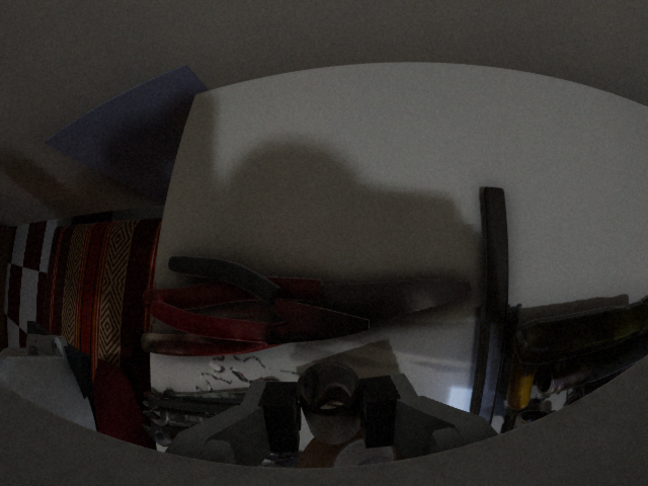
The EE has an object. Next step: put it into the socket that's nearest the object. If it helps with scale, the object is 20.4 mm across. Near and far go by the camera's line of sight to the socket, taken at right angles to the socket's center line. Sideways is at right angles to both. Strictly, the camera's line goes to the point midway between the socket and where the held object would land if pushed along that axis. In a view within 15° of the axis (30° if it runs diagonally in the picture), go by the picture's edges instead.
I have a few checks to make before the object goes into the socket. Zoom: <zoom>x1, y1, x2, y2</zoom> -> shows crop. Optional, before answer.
<zoom>220, 286, 420, 486</zoom>
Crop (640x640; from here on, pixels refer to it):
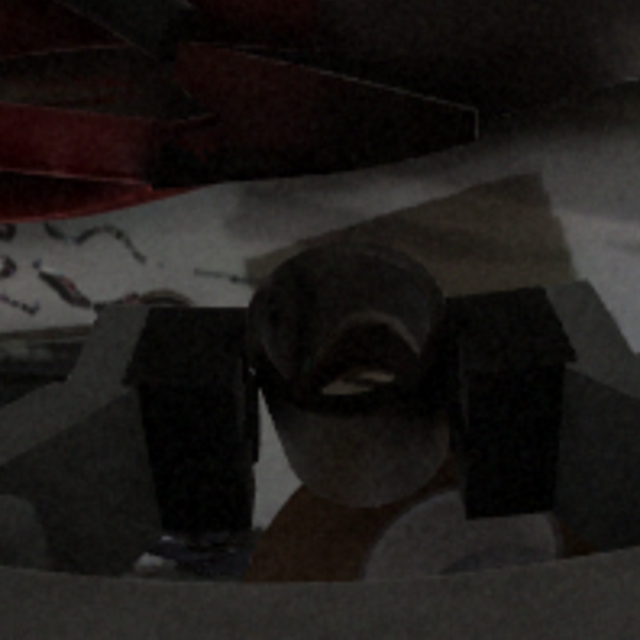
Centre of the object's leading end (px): (367, 432)
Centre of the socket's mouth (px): (458, 565)
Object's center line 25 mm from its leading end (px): (346, 328)
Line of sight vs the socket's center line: 34.5°
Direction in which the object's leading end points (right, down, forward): [0.11, 0.88, 0.47]
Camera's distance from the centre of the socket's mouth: 11.7 cm
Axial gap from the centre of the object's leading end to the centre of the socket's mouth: 15.2 mm
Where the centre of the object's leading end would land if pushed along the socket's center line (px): (409, 497)
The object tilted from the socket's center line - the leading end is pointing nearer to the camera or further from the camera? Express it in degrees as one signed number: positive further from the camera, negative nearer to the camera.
20.1
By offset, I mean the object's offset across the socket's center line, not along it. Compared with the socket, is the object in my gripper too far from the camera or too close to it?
It's too far from the camera.
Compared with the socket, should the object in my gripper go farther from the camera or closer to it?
It should go closer to the camera.
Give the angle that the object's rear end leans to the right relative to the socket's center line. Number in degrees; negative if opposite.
8.8
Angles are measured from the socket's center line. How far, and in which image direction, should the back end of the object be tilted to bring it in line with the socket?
8.8° to the left
